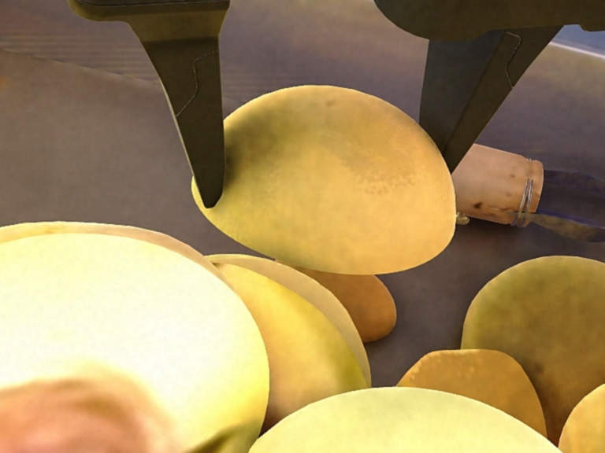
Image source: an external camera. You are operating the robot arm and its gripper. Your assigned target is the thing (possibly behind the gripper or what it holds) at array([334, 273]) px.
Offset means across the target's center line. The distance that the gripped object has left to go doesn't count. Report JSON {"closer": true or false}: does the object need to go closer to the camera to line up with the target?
{"closer": false}
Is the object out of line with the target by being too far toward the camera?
Yes
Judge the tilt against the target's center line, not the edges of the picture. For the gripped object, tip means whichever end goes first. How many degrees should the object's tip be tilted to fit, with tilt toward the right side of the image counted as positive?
-3.8°
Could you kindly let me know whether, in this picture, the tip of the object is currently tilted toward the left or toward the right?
The tip is tilted toward the right.
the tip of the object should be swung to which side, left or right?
left
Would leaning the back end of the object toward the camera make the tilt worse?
No
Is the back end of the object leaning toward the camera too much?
No
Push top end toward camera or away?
toward
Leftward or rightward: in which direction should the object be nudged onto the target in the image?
Rightward
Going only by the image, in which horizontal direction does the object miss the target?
Leftward
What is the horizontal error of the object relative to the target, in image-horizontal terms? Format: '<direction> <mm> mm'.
left 8.2 mm
